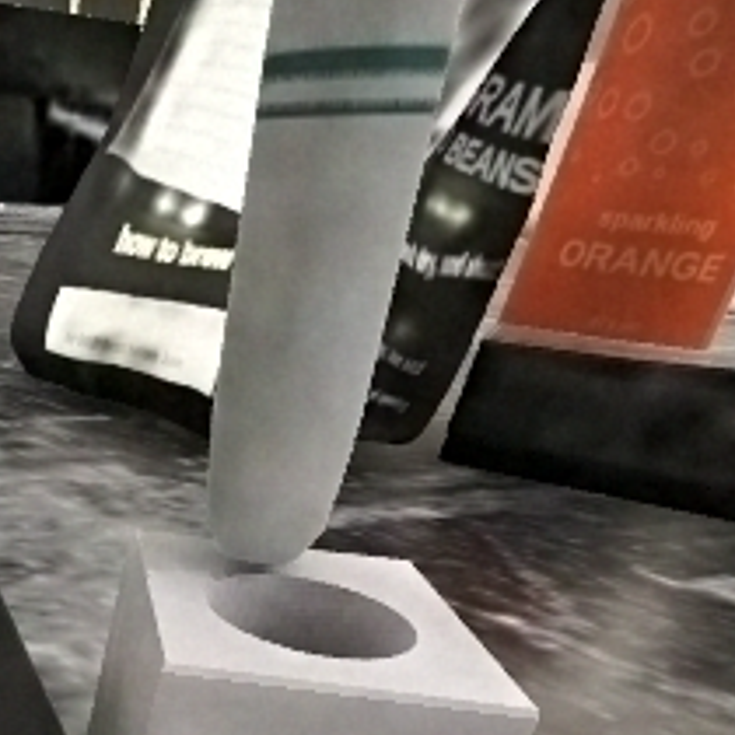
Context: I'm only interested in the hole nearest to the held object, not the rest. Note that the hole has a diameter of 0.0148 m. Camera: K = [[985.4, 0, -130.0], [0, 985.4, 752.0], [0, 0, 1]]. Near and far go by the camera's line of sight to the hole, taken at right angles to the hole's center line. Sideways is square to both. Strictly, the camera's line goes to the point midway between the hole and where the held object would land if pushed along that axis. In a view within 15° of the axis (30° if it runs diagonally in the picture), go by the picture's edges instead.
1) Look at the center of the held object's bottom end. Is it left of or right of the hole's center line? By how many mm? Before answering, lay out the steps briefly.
Bottom at (257, 557), hole at (308, 613)
Gap along the axis ≈ 1.0 mm
Pushed straight in, it lands at (254, 569)
Its miss has a component of 65.6 px left
Scale that way ≈ 13.72 px/mm
Offset = 65.6 / 13.72 = 4.8 mm
Final answer: left, 4.8 mm
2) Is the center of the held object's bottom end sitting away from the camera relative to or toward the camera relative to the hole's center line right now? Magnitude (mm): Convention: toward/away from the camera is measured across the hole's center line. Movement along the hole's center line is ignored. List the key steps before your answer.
Bottom at (257, 557), hole at (308, 613)
Gap along the axis ≈ 1.0 mm
Pushed straight in, it lands at (254, 569)
Its miss has a component of 31.1 px away from the camera
Scale that way ≈ 4.52 px/mm
Offset = 31.1 / 4.52 = 6.9 mm
Final answer: away, 6.9 mm
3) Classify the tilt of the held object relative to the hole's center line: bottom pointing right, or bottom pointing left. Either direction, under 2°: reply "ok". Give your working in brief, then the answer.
Bottom at (257, 557)
30 mm back along its center line: (343, 112)
If it were straight, that would be at (388, 113)
The difference has a component of 44.0 px left
At about 16.62 px/mm, that's 44.0 / 16.62 = 2.6 mm
Its top leans asin(2.6 / 30) = 5° that way, so its bottom points right
Final answer: right
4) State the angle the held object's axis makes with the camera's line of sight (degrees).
71°
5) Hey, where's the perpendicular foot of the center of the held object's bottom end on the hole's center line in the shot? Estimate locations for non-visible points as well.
(313, 600)
